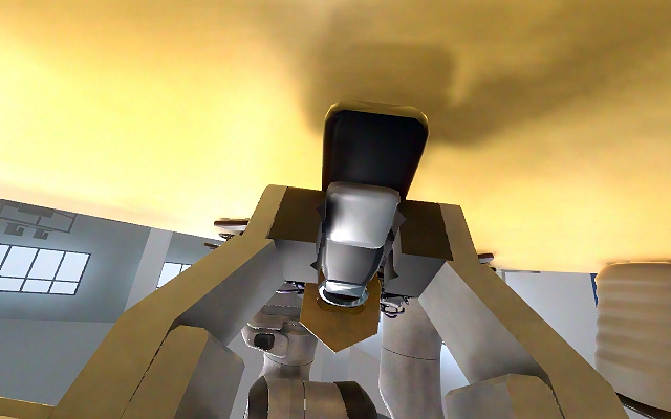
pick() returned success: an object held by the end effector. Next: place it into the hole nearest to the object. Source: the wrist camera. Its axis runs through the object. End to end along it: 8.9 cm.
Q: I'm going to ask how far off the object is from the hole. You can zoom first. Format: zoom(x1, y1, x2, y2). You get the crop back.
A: zoom(200, 129, 490, 419)
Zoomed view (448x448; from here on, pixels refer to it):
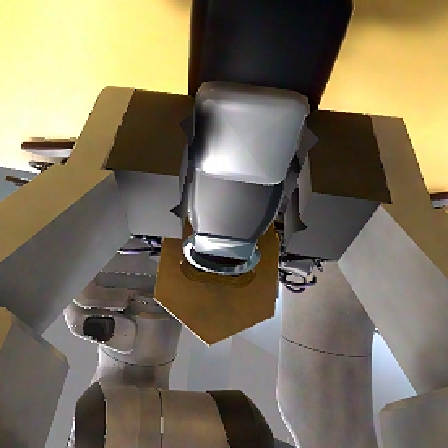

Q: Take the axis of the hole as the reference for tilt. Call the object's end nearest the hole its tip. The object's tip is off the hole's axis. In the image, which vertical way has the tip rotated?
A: Down

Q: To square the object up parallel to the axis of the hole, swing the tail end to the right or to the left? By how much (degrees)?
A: 5 degrees left

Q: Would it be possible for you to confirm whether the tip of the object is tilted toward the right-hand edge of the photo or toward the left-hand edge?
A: It is tilted toward the left-hand edge.
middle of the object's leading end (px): (217, 270)
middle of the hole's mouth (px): (217, 269)
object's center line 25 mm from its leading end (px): (225, 230)
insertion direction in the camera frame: [0.03, 0.29, 0.96]
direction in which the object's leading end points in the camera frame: [-0.06, 0.68, 0.73]

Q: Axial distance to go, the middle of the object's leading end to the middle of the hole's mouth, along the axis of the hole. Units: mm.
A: Hard to tell when looking along the axis: roughly 0 to 5 mm. A look from the side would help.
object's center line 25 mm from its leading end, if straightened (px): (216, 280)
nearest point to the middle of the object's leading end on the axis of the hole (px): (217, 270)
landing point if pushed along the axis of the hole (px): (217, 269)
